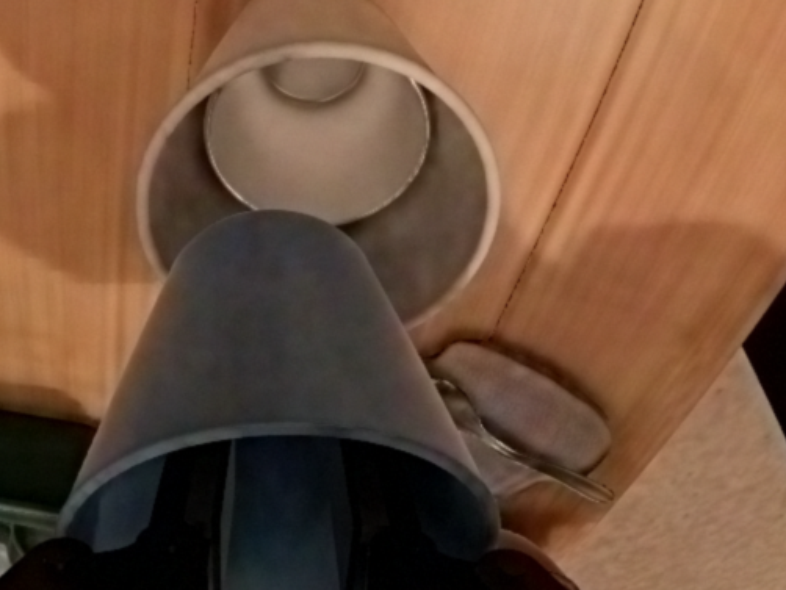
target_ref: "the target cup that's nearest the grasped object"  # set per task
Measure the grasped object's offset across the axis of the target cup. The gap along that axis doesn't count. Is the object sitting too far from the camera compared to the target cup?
Yes
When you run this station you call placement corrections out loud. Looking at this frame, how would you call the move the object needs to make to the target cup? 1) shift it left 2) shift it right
2
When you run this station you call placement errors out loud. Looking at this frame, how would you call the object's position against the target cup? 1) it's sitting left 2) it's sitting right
1
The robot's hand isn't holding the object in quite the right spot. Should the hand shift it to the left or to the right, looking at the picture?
It should shift it to the right.
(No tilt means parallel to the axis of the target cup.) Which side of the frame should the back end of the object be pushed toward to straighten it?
Left
